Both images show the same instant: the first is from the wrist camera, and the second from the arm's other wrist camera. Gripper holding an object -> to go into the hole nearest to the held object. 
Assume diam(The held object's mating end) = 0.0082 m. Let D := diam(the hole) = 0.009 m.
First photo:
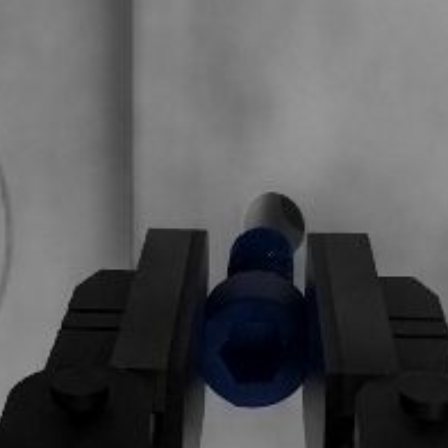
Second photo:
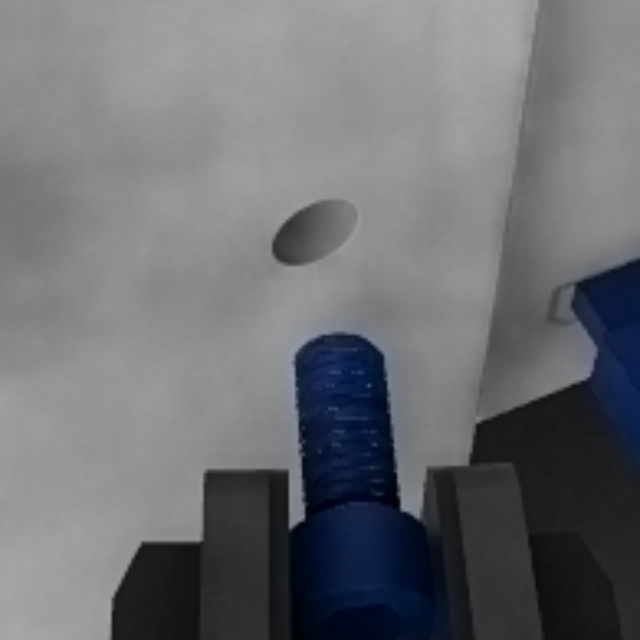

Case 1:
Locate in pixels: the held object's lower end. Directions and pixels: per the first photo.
[261, 257]

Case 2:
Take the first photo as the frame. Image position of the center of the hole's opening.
[273, 225]

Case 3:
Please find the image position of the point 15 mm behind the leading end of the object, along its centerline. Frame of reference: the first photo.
[257, 305]

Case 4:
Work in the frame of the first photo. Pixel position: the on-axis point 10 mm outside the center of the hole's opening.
[244, 243]

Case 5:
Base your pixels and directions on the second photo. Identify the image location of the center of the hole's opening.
[316, 233]

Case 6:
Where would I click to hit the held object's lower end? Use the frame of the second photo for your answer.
[339, 360]

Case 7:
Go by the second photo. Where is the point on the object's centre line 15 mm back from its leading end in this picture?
[351, 495]

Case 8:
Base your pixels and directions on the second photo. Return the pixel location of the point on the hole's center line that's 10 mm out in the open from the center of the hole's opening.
[360, 309]

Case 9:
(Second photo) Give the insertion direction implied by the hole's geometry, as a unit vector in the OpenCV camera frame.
[-0.41, -0.77, 0.48]

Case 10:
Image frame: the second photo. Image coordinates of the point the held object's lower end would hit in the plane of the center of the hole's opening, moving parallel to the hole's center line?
[275, 246]

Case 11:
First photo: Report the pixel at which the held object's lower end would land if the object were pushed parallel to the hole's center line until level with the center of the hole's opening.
[302, 230]

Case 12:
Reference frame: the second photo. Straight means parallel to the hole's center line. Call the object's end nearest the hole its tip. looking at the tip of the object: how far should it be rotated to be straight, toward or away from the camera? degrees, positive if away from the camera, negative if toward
-11.9°

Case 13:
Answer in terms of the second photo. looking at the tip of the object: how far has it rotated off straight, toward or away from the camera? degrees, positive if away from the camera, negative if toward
+11.9°

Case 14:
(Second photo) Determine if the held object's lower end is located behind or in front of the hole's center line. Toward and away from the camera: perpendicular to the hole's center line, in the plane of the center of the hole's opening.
In front

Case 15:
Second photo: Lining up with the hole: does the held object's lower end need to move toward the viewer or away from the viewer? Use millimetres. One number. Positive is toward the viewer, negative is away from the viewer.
-2

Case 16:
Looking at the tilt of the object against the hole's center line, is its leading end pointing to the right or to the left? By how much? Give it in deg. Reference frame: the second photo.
Right, 18.2°

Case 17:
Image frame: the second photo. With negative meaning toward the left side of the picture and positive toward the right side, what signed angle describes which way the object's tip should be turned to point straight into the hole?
-18.2°

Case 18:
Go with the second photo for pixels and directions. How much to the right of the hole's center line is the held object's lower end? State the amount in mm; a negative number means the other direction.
-4

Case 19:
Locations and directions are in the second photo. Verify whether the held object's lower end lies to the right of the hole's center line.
No

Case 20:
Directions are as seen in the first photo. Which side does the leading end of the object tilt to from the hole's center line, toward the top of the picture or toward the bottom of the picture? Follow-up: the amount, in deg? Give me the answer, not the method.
Up, 5.6°

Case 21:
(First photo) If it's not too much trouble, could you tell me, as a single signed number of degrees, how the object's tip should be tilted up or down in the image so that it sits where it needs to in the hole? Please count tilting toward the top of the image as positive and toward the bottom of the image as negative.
-5.6°
